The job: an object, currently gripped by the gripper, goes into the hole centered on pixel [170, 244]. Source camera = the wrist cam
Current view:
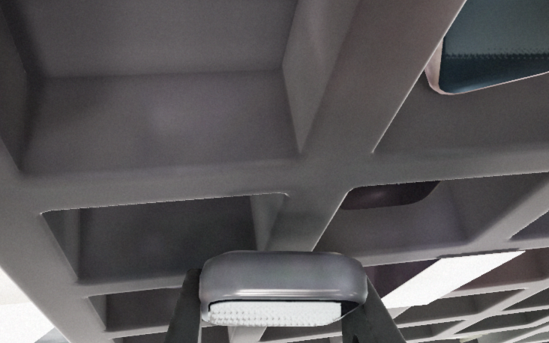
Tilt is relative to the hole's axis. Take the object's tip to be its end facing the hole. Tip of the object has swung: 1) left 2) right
2

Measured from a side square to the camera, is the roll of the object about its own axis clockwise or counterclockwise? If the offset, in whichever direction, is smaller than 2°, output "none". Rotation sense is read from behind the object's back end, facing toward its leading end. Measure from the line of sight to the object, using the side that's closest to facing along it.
Clockwise

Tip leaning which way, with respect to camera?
Toward the camera.

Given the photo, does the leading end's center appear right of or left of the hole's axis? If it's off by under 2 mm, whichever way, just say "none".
Right

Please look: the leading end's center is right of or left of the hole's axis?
Right

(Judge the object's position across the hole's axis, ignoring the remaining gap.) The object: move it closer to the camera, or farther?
Farther

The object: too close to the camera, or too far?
Too close

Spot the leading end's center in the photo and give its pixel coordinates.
(276, 268)

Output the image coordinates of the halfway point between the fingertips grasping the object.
(274, 279)

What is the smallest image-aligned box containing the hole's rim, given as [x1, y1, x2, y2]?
[35, 193, 289, 284]

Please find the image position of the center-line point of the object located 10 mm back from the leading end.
(277, 309)

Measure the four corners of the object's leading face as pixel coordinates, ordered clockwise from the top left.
(209, 246), (363, 248), (326, 285), (208, 284)

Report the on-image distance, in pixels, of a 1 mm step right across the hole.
3.5

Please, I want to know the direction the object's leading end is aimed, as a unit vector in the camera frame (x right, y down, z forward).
[-0.01, -0.93, 0.38]

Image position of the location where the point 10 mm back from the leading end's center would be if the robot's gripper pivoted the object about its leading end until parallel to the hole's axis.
(282, 308)

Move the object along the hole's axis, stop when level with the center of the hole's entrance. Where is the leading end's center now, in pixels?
(266, 204)
